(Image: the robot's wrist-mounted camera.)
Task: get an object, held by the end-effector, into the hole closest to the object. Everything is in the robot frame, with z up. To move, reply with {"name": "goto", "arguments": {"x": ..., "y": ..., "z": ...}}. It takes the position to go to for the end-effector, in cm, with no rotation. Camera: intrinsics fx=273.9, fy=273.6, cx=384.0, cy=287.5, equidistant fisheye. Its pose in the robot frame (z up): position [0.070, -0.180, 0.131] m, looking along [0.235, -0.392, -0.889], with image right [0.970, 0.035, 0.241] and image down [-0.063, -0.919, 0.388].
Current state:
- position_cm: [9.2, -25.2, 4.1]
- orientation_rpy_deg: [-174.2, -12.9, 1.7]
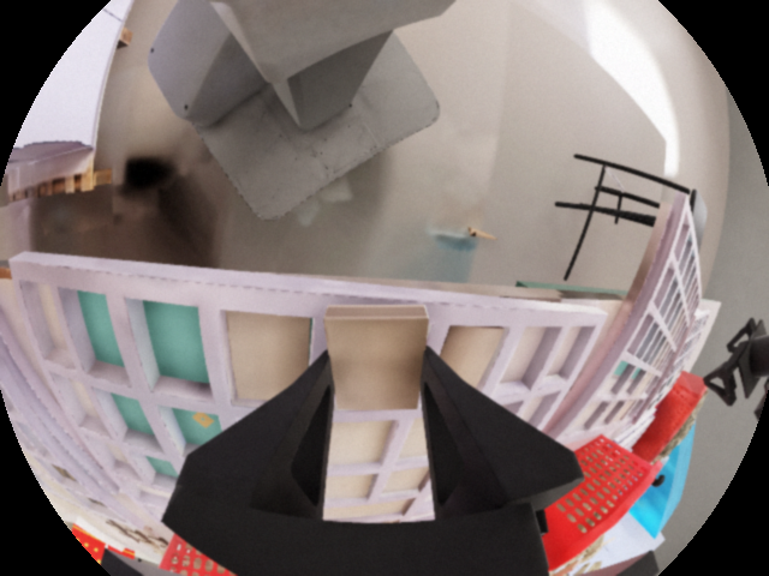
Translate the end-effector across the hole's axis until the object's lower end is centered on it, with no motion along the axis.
{"name": "goto", "arguments": {"x": 9.5, "y": -26.8, "z": 4.1}}
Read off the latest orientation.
[-174.2, -12.9, 1.7]
